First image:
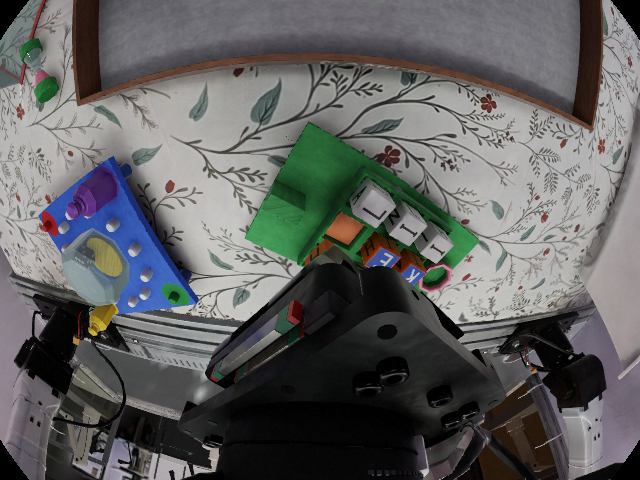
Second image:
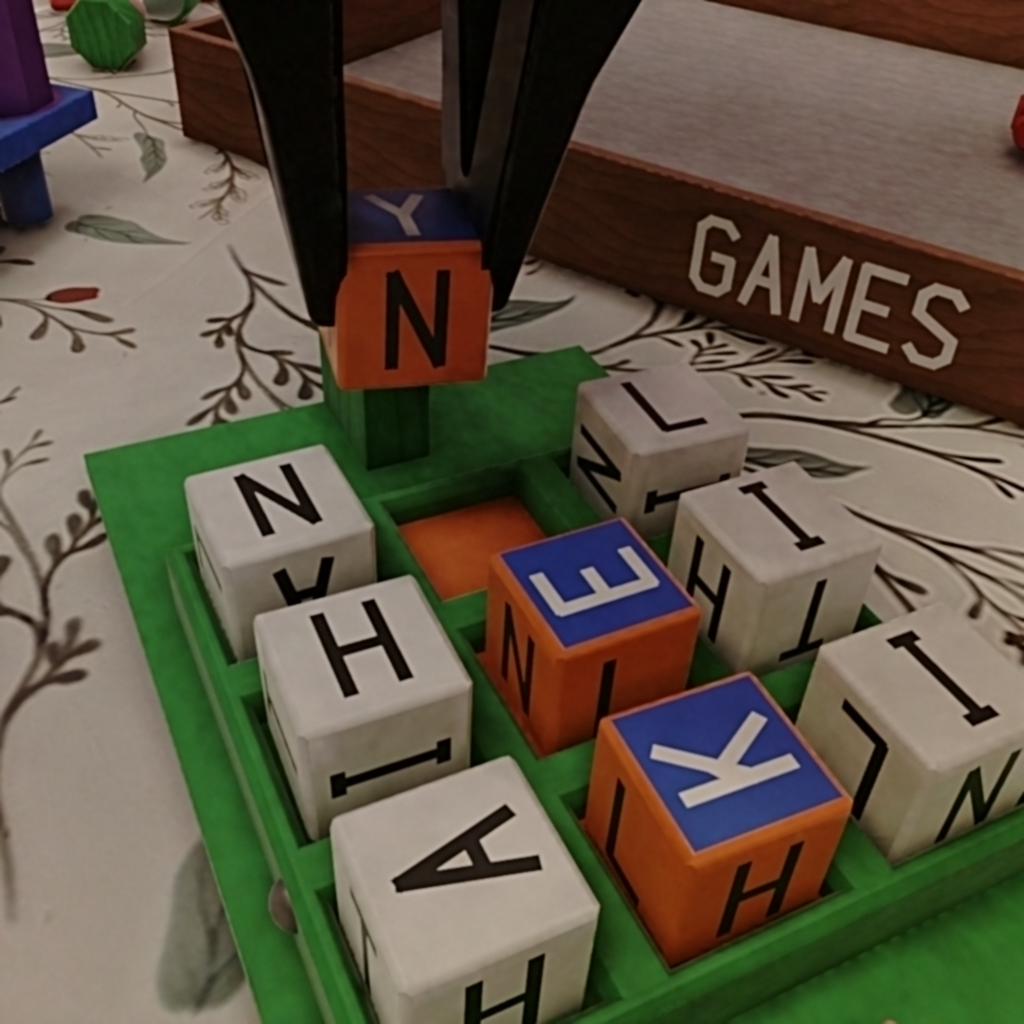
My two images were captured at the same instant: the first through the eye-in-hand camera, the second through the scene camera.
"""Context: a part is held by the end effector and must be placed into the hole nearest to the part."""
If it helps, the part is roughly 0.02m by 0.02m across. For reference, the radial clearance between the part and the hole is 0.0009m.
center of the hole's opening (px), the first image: (345, 232)
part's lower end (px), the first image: (326, 257)
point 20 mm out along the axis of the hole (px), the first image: (348, 249)
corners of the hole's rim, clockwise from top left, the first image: (340, 211), (368, 227), (349, 250), (321, 237)
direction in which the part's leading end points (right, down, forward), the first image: [-0.02, -0.50, 0.86]
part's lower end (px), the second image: (399, 353)
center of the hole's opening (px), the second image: (482, 527)
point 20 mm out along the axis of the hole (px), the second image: (486, 417)
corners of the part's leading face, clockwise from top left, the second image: (316, 324), (452, 317), (487, 384), (338, 395)
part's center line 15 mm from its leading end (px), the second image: (402, 251)
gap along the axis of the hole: 25.8 mm
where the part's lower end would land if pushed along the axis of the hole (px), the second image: (402, 498)
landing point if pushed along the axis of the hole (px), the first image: (325, 234)

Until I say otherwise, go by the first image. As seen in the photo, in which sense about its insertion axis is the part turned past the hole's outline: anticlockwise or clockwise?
clockwise

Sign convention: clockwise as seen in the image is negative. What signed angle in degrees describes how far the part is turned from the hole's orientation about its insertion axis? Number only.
-10

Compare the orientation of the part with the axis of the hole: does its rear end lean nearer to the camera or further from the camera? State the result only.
nearer

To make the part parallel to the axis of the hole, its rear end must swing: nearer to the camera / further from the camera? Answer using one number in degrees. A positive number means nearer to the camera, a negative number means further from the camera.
-4
